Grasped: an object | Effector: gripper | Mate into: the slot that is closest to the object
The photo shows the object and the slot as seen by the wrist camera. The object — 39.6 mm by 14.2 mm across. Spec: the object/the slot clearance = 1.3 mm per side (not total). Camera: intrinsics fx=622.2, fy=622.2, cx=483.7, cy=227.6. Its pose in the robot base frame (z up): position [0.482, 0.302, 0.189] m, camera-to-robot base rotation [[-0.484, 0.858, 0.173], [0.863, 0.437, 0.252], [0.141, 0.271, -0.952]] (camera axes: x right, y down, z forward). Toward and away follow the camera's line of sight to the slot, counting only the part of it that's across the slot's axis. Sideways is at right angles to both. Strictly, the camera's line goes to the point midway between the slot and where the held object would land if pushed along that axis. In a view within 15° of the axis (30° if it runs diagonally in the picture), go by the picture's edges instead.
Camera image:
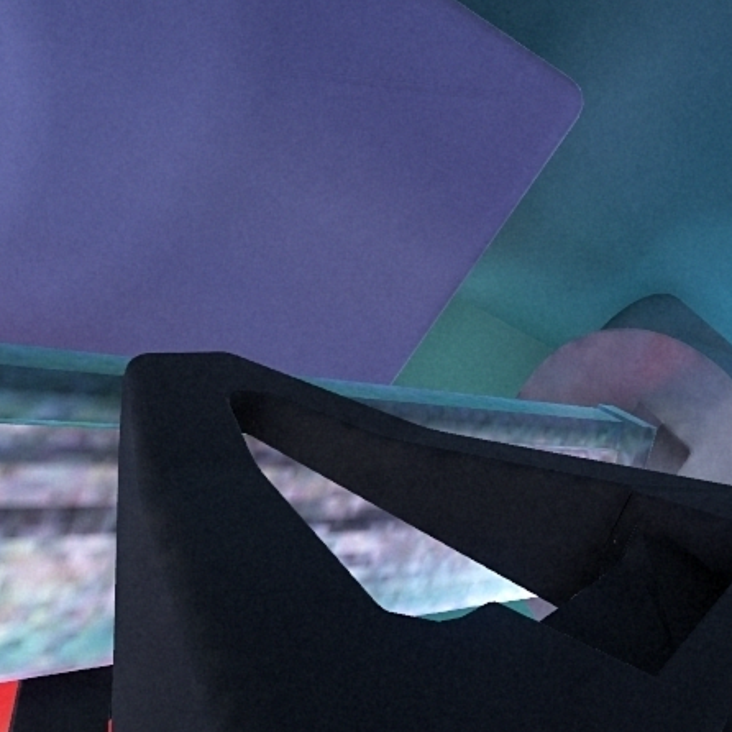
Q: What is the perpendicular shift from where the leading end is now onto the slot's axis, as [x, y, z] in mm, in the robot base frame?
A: [-0.3, -0.3, -0.6]

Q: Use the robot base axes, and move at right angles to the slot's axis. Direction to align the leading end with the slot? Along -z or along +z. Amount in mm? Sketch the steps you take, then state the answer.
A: Move toward the bottom of the picture ≈ -0.7 mm, along [0.67, 0.36, 0.65]
Move to the far side ≈ 0.2 mm, along [0.74, -0.33, -0.58]
z: -0.7 × 0.65 + 0.2 × -0.58 = -0.6 mm
=> 0.6 mm -z

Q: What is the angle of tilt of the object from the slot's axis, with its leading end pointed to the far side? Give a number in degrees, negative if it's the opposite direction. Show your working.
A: Leading end at [612, 498]
50 mm back along its center line: [444, 502]
If it were straight, that would be at [462, 512]
The difference has a component of 19.0 px to the far side
At about 3.79 px/mm, that's 19.0 / 3.79 = 5.0 mm
Its tail end leans asin(5.0 / 50) = 6° that way, so its leading end points to the near side
=> -6

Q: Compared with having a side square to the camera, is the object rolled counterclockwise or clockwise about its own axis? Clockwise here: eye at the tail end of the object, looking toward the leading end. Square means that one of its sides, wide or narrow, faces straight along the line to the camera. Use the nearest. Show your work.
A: Across its leading end, its midline runs from [588, 580] to [635, 417]
Square to the camera, that would run from [621, 594] to [603, 411]
So it's rolled about 28° clockwise
=> clockwise

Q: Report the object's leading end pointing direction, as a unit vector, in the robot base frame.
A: [-0.05, 0.91, -0.40]

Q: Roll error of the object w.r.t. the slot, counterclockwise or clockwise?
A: counterclockwise

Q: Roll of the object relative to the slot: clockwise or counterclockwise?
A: counterclockwise

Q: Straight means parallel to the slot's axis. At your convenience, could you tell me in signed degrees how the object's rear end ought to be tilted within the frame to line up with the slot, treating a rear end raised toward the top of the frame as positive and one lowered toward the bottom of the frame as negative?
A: -2°

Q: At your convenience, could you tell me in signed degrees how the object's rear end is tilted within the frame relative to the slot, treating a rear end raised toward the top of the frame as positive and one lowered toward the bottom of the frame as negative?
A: +2°
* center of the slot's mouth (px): [616, 494]
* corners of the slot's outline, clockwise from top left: [639, 401], [693, 450], [593, 590], [550, 533]
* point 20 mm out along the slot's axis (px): [567, 498]
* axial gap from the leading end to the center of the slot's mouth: 2.7 mm
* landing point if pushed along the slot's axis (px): [618, 497]
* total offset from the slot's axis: 0.7 mm
